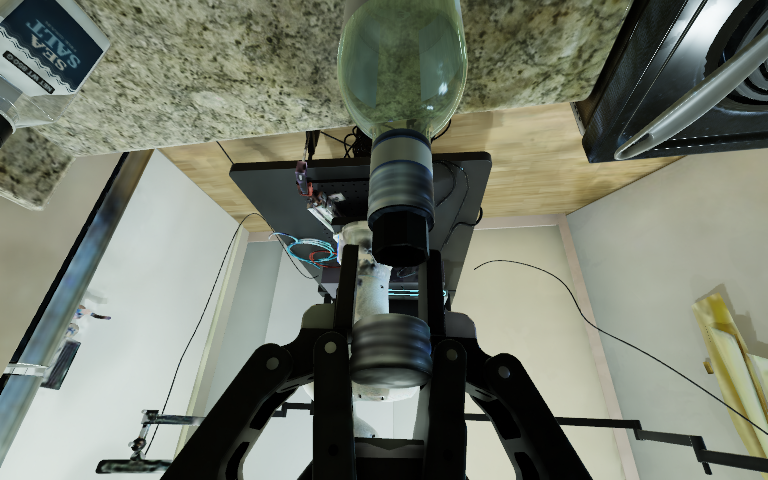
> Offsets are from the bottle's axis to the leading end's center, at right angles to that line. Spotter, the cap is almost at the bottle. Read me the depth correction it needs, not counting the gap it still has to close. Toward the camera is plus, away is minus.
+4 mm
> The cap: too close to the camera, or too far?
Too far
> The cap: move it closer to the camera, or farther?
Closer
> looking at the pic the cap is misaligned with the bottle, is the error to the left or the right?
to the left
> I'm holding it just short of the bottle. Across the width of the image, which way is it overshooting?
To the left.
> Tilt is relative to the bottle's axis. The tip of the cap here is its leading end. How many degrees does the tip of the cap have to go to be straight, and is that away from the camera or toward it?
9°, toward the camera
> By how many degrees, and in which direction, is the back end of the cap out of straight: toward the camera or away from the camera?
9°, toward the camera
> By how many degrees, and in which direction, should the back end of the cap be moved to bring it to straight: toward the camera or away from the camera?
9°, away from the camera
